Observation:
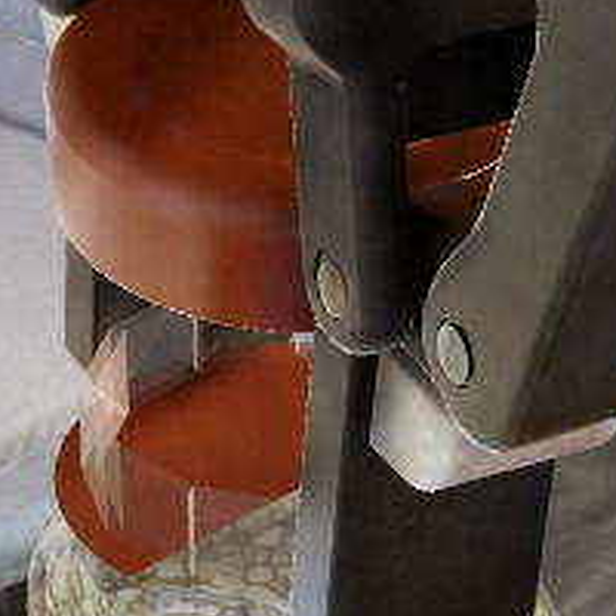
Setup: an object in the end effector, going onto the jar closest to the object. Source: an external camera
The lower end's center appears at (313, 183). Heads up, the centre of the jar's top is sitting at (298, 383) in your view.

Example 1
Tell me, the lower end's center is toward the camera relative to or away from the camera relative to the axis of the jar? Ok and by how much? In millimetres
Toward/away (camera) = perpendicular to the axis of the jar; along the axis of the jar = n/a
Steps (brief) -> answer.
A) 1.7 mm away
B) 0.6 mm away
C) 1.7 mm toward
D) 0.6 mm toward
Lower end at (313, 183), jar at (298, 383)
Gap along the axis ≈ 19.9 mm
Pushed straight on, it lands at (313, 373)
Its miss has a component of 10.2 px away from the camera
Scale that way ≈ 6.15 px/mm
Offset = 10.2 / 6.15 = 1.7 mm
=> A

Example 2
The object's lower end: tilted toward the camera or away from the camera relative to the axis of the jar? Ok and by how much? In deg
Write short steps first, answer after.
If it were straight, the object would be seen about 60° from end-on
It's seen about 56° from end-on
Its top leans 60 - 56 = 4° toward the camera, so its lower end points away from the camera
=> 4 degrees away

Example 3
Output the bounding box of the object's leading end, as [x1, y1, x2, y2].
[53, 47, 569, 335]

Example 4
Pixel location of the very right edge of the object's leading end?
(569, 182)

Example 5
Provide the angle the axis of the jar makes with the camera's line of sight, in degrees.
56

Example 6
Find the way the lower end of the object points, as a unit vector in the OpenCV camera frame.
[-0.07, 0.78, 0.62]

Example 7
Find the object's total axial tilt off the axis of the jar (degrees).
4
